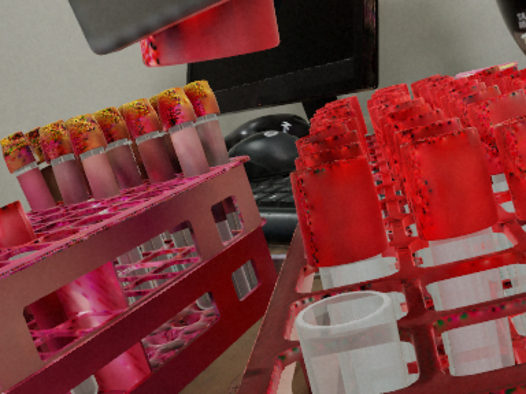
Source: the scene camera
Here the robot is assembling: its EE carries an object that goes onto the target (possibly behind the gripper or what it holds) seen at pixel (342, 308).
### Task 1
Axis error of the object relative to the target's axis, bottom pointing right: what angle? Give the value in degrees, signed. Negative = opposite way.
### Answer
-6

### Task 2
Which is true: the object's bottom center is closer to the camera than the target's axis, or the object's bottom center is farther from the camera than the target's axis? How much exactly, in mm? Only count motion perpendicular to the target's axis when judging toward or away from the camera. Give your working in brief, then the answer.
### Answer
Bottom at (212, 55), target at (342, 308)
Gap along the axis ≈ 30.9 mm
Pushed straight on, it lands at (282, 329)
Its miss has a component of 5.7 px closer to the camera
Scale that way ≈ 3.0 px/mm
Offset = 5.7 / 3.0 = 1.9 mm
So: closer, 1.9 mm

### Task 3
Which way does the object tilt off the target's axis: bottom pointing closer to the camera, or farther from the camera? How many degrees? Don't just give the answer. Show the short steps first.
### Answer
If it were straight, the object would be seen about 93° from end-on
It's seen about 87° from end-on
Its tail end leans 93 - 87 = 6° closer to the camera, so its bottom points farther from the camera
So: farther, 6°

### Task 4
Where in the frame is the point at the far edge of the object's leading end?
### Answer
(214, 51)

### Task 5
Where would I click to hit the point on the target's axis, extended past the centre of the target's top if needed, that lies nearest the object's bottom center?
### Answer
(277, 39)
